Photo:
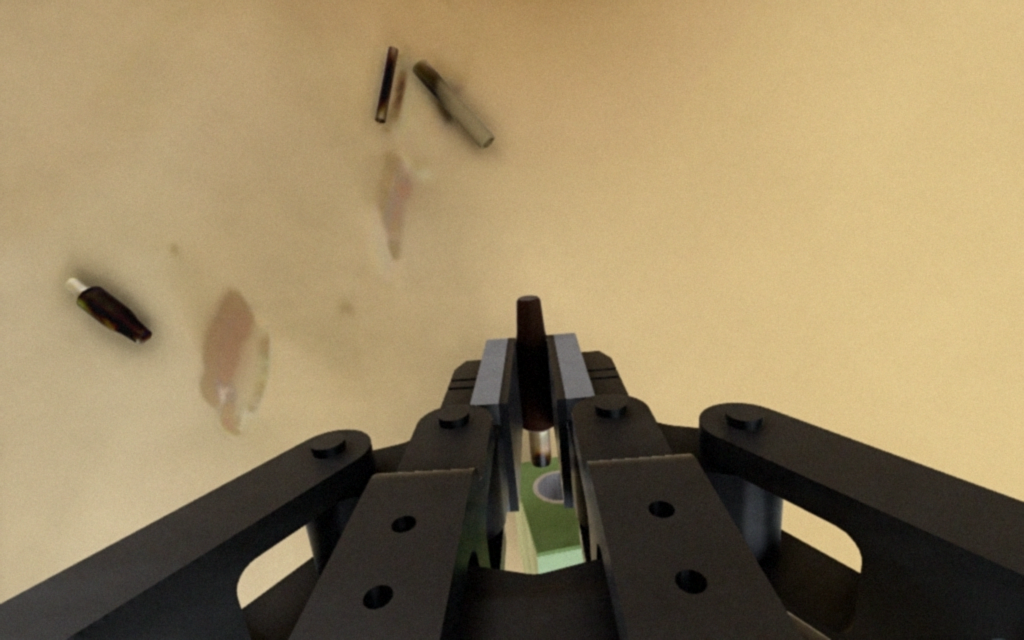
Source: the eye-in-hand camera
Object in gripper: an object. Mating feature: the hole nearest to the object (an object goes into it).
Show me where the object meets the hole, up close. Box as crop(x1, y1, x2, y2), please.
crop(420, 290, 670, 540)
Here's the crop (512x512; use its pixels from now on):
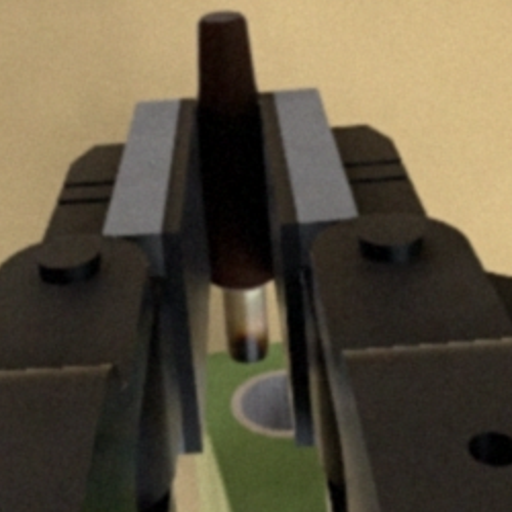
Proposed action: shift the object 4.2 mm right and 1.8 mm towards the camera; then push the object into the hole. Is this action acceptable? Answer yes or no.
Yes. It's already straight, so go ahead.
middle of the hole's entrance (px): (286, 401)
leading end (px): (248, 352)
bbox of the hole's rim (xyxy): [240, 375, 331, 430]
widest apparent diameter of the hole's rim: 91 px
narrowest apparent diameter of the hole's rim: 55 px
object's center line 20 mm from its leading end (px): (236, 205)
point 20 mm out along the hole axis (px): (275, 257)
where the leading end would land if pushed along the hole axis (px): (251, 395)
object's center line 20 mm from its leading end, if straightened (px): (236, 205)
